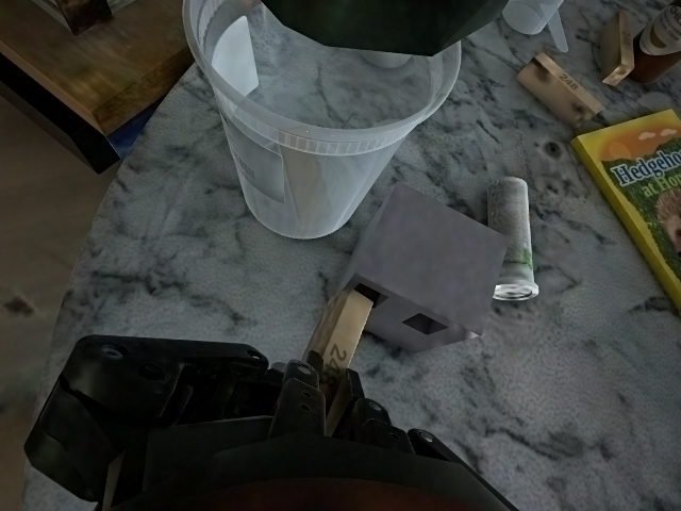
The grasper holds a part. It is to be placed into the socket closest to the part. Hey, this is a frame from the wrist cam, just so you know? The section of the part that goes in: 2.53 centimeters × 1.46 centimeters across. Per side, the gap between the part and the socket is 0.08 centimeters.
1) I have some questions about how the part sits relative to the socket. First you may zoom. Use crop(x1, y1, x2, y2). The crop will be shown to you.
crop(300, 230, 470, 400)
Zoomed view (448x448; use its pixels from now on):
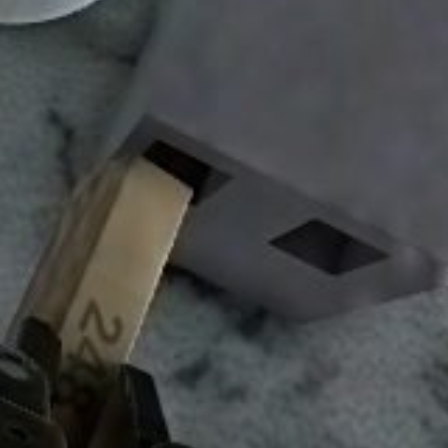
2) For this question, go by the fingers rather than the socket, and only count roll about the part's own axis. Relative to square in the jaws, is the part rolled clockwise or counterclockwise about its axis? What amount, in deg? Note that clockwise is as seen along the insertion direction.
Clockwise, 14 deg
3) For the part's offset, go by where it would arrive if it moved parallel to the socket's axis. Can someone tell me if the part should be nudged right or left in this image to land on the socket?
It should be nudged right.
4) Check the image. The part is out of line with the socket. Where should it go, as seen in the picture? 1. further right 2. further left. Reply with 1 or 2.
1
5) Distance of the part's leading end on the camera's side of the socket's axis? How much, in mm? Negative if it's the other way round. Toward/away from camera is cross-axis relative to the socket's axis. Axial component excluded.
0.5
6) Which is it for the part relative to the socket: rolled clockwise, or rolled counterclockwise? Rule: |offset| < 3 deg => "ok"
Clockwise
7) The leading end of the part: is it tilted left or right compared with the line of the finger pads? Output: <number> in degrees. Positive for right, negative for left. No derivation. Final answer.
1
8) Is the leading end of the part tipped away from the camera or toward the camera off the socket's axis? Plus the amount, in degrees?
Away, 6 deg
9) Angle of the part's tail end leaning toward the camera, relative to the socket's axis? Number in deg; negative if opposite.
6
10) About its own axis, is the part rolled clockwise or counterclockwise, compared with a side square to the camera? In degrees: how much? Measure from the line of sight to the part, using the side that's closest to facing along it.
Clockwise, 21 deg
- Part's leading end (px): [133, 182]
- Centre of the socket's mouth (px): [177, 174]
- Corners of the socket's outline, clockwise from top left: [157, 138], [235, 177], [194, 207], [125, 172]
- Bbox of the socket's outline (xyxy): [125, 138, 235, 207]
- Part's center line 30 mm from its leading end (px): [71, 322]
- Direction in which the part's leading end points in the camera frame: [0.39, -0.79, 0.48]
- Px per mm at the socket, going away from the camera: 1.7
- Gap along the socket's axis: 5.3 mm
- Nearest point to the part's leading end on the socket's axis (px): [166, 198]
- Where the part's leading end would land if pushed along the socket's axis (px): [144, 159]
